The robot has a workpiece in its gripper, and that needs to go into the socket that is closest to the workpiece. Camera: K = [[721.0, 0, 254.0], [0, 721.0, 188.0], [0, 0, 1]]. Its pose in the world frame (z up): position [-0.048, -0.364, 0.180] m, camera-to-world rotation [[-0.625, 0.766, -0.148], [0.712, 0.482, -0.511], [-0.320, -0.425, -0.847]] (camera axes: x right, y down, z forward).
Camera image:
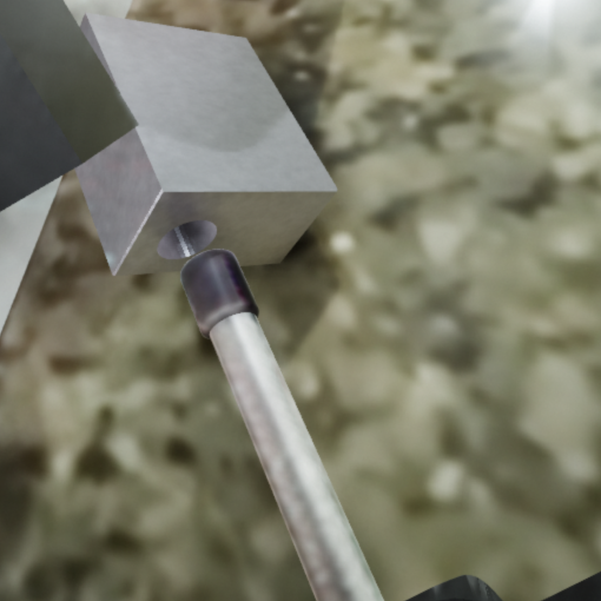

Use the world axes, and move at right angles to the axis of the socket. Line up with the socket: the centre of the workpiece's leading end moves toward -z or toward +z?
+z

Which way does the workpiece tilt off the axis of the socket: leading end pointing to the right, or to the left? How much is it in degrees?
1 degree right

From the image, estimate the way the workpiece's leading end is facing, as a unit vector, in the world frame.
[-0.42, -0.91, -0.03]

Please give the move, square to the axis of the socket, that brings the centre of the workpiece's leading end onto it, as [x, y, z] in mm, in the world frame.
[0.9, -0.4, 4.1]

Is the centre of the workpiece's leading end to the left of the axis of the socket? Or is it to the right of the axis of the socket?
Right

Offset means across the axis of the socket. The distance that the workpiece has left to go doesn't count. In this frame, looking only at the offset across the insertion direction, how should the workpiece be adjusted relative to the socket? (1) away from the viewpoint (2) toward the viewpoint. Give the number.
2

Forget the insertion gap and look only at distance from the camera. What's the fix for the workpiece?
Move it toward the camera.

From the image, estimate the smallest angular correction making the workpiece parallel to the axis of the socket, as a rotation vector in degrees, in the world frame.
[-1, 1, 1]
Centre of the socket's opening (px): (187, 240)
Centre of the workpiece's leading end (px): (206, 264)
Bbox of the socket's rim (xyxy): [157, 220, 216, 259]
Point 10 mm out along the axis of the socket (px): (202, 274)
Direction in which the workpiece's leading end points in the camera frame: [-0.37, -0.75, 0.55]
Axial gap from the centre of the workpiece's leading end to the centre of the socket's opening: 6 mm
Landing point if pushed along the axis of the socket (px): (197, 244)
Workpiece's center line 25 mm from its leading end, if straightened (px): (247, 357)
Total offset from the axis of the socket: 4 mm
